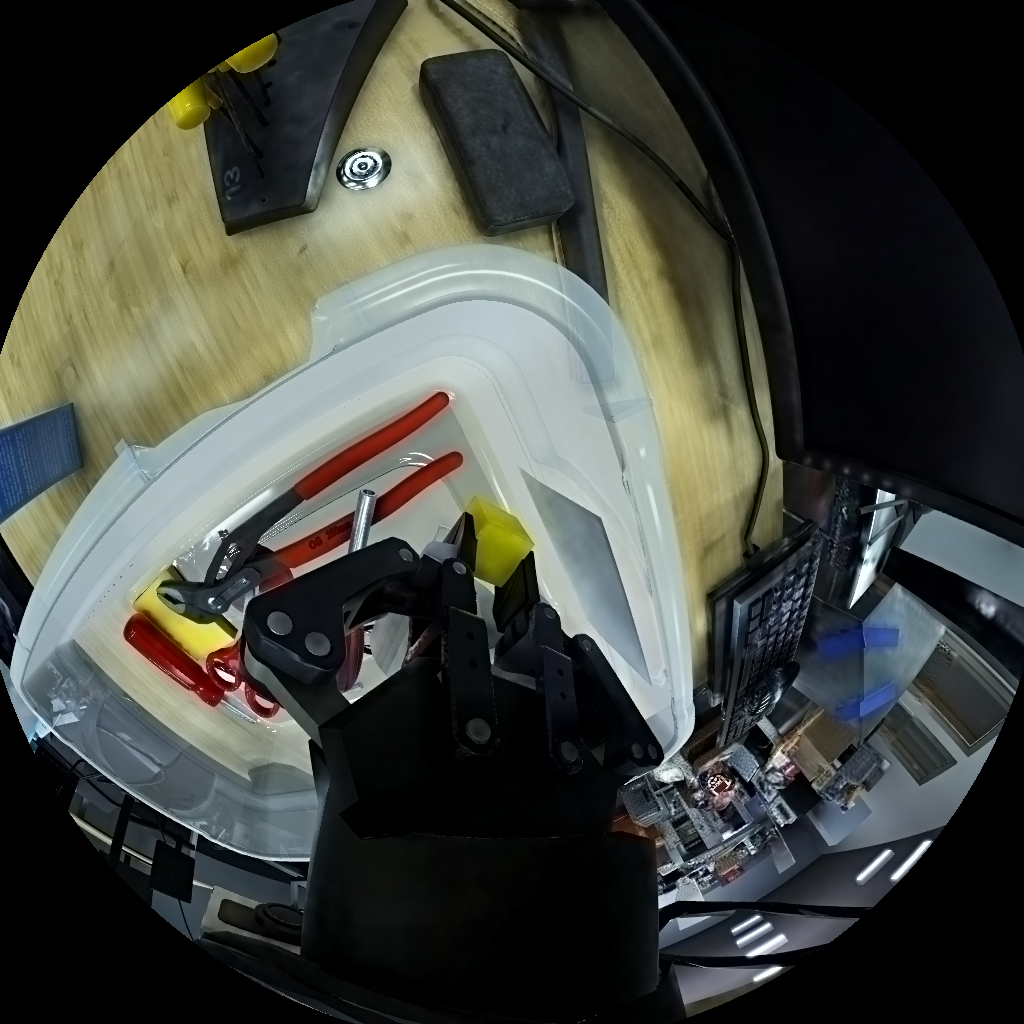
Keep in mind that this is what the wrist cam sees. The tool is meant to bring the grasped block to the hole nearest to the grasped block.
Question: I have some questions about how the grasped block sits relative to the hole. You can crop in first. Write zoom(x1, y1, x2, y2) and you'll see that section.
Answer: zoom(380, 480, 580, 680)
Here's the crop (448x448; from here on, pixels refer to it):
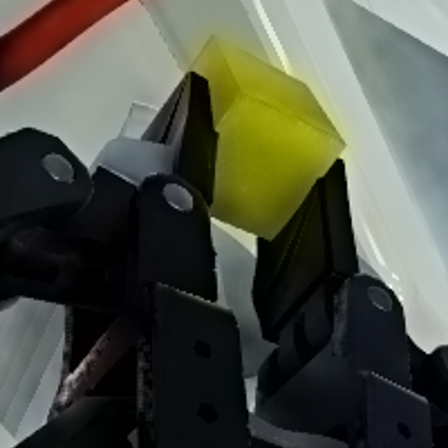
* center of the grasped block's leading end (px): (208, 185)
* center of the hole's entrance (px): (166, 271)
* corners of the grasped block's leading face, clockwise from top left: (147, 129), (242, 173), (273, 243), (166, 199)
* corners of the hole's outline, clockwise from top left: (107, 214), (217, 252), (232, 331), (107, 293)
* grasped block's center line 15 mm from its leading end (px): (249, 127)
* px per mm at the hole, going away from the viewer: 2.6
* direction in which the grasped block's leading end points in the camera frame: [-0.57, 0.79, 0.22]
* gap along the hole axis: 18 mm
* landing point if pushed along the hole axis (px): (171, 252)
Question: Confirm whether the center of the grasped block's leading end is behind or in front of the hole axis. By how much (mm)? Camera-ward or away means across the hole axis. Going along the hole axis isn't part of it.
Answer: 8 mm behind
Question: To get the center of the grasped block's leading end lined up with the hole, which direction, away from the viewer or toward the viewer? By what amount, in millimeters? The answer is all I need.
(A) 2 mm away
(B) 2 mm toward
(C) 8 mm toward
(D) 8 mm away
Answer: C
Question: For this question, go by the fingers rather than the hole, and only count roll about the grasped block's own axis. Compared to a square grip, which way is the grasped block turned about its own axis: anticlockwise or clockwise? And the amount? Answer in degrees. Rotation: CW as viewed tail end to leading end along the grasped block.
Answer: 10.5° anticlockwise
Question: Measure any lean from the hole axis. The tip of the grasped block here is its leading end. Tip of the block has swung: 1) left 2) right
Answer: 1
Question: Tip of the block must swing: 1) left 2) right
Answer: 2
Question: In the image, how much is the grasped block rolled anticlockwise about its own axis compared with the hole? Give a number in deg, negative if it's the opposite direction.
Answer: 7.0
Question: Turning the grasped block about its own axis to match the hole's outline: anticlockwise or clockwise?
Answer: clockwise
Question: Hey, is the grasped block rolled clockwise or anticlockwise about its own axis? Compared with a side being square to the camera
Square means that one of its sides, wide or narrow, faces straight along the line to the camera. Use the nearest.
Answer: anticlockwise
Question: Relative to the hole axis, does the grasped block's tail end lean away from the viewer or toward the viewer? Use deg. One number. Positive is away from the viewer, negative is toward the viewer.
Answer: 3.1
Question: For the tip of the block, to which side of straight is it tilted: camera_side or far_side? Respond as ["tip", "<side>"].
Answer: ["tip", "camera_side"]
